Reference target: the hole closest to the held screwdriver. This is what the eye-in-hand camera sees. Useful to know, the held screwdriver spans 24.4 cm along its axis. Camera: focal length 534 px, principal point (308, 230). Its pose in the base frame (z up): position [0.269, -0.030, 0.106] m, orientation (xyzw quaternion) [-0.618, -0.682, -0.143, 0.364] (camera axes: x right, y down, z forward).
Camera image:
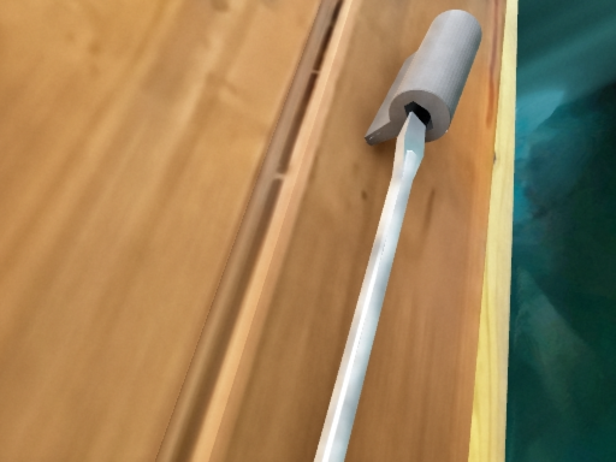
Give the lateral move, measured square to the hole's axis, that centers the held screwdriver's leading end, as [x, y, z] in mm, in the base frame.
[0.2, 0.4, -0.5]
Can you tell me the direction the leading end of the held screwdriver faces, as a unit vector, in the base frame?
[-0.92, 0.40, 0.03]
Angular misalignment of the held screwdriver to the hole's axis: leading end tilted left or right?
Left
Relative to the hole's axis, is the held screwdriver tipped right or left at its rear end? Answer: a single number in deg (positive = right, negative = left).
7
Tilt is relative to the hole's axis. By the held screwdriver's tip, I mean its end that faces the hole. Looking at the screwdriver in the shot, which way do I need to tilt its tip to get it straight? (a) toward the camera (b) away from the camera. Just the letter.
b
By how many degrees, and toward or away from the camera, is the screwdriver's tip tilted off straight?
7 degrees, toward the camera.
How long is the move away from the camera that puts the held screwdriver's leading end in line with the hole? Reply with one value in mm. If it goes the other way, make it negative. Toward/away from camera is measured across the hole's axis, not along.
0.7
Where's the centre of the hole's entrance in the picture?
(418, 117)
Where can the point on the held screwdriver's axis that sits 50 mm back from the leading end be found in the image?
(383, 251)
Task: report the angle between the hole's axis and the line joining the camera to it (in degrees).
36 deg
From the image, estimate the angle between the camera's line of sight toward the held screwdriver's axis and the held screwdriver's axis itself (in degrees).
44 deg
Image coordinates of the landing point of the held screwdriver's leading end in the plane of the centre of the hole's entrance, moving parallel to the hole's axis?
(419, 115)
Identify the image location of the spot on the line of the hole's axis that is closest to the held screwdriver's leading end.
(417, 121)
